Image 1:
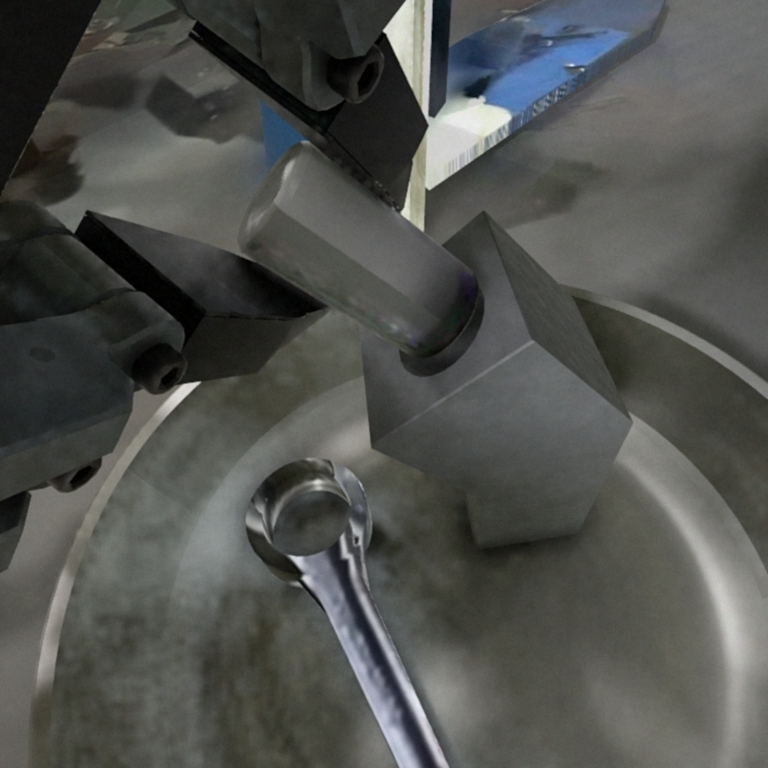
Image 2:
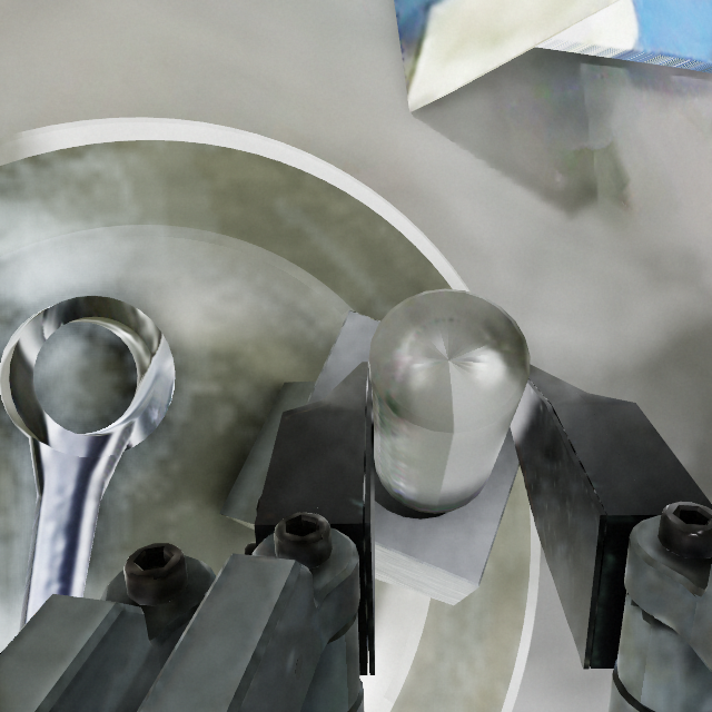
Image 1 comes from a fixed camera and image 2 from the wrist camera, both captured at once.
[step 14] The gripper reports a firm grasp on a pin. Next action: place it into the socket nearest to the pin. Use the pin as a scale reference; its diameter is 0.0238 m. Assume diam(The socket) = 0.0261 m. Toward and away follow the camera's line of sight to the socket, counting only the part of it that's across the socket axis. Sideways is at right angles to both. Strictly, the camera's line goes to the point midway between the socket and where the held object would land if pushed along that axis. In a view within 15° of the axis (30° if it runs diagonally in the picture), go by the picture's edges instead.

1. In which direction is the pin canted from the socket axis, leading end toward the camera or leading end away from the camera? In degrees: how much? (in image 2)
3° toward

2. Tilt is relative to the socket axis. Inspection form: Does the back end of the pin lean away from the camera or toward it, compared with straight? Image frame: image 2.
The back end leans 3° away from the camera.

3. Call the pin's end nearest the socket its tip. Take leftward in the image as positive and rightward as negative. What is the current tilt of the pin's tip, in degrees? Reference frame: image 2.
-3°

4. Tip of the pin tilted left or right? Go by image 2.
Right

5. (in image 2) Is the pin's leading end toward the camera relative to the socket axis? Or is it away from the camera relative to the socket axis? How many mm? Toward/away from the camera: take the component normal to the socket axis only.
0.1 mm toward

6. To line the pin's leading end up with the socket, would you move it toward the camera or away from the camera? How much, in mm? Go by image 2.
0.1 mm away
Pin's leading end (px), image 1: [441, 314]
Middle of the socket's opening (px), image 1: [439, 326]
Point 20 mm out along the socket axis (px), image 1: [379, 283]
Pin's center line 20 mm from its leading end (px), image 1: [376, 269]
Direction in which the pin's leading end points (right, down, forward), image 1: [0.74, 0.41, 0.53]
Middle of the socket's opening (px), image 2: [418, 455]
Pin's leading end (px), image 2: [432, 456]
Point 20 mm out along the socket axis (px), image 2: [425, 426]
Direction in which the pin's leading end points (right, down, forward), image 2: [0.04, 0.44, 0.89]
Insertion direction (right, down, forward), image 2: [0.01, 0.39, 0.92]
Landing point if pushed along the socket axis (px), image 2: [431, 460]
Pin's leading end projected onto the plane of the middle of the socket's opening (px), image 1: [448, 319]

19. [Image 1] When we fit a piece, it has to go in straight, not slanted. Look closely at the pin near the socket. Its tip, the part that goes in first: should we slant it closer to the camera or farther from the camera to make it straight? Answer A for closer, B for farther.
B

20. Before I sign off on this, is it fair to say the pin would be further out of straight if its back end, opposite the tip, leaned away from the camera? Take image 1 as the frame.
Yes
